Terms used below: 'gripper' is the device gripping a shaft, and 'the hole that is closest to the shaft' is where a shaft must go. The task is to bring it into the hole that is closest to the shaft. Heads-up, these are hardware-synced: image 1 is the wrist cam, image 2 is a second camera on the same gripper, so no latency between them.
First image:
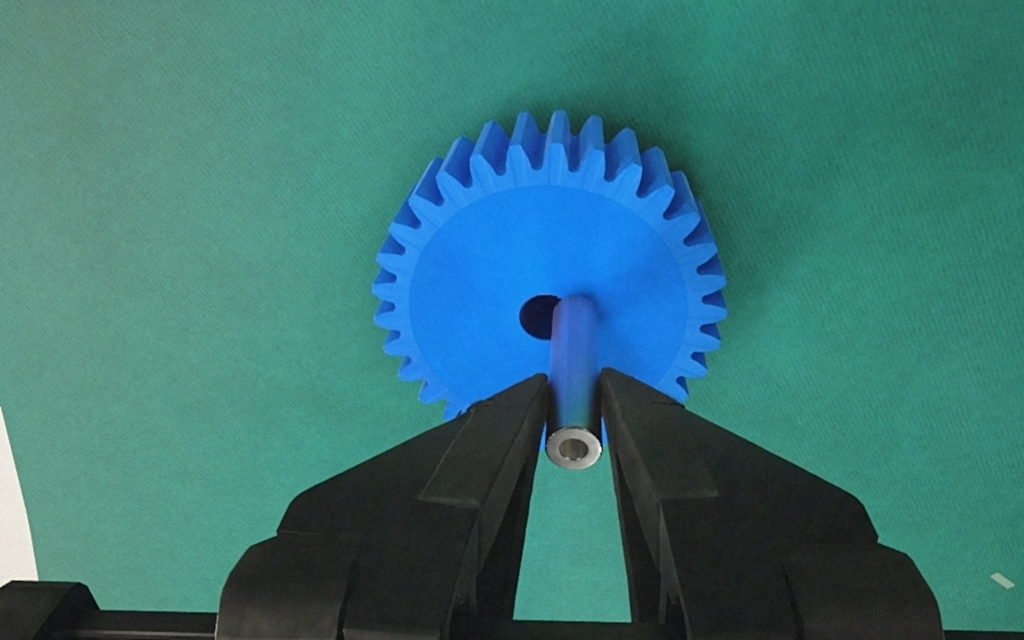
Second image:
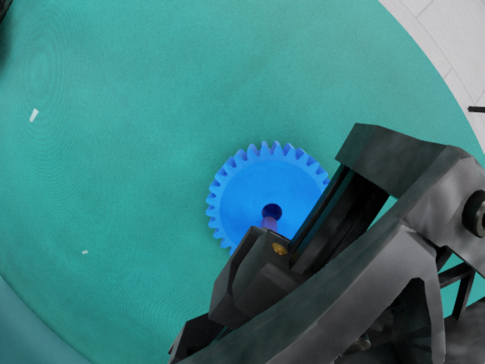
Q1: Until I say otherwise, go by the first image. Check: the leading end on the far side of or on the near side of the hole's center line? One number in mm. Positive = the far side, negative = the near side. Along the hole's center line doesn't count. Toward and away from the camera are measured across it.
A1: -3

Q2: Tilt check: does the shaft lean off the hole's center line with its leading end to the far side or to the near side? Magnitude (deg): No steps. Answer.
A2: Near side, 1 degree
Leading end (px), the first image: (575, 314)
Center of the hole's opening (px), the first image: (545, 317)
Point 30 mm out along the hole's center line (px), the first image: (540, 381)
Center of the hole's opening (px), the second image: (271, 212)
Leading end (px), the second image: (268, 224)
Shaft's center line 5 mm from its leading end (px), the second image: (268, 226)
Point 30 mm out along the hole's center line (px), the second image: (273, 231)
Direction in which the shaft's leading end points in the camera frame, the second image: [0.11, -0.25, 0.96]
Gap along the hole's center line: 2 mm
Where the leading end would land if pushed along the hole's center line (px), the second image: (268, 223)
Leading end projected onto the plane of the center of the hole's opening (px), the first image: (575, 311)

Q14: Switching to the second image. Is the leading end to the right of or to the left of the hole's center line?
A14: Left

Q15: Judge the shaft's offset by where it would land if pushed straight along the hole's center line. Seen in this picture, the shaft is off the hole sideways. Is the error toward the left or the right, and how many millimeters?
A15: Toward the left, 3 mm
